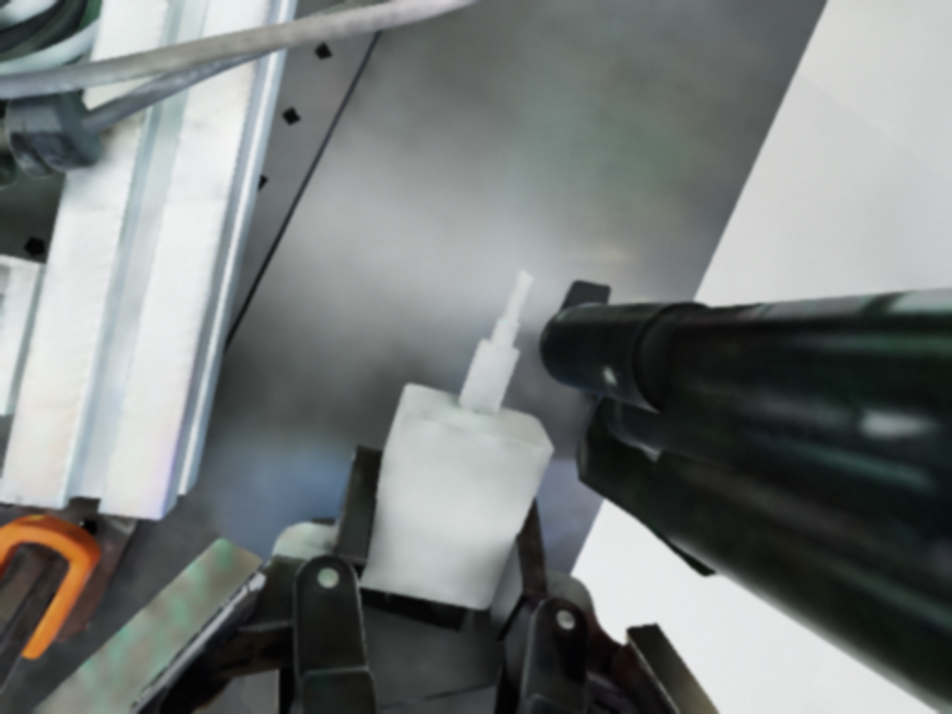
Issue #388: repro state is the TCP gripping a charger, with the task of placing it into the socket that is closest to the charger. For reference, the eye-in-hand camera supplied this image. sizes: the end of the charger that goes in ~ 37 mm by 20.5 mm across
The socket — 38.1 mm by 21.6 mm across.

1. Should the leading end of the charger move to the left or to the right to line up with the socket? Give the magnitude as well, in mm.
left, 1.5 mm
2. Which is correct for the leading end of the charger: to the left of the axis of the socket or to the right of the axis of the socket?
right
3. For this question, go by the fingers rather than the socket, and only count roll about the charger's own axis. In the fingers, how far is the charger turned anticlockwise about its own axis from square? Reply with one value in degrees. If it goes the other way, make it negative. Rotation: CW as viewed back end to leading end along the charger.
1
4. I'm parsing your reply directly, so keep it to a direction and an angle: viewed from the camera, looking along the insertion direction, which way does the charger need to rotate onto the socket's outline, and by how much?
clockwise 9°
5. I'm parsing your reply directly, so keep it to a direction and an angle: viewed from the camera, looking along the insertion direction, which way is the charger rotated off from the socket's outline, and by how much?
counterclockwise 9°
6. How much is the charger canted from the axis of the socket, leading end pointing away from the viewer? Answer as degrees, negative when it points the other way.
-1
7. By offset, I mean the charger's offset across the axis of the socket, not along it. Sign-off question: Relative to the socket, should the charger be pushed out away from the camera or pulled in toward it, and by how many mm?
Out away from the camera, 4.1 mm
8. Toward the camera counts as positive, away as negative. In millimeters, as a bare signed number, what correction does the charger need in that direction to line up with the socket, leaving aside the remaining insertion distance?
-4.1
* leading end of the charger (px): (410, 600)
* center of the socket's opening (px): (408, 589)
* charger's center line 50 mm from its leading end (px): (468, 437)
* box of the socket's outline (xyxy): [331, 547, 475, 636]
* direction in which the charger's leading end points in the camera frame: [-0.32, 0.91, 0.27]
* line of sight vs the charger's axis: 52°
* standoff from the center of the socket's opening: 0.2 mm
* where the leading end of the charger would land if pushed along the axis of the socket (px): (410, 600)
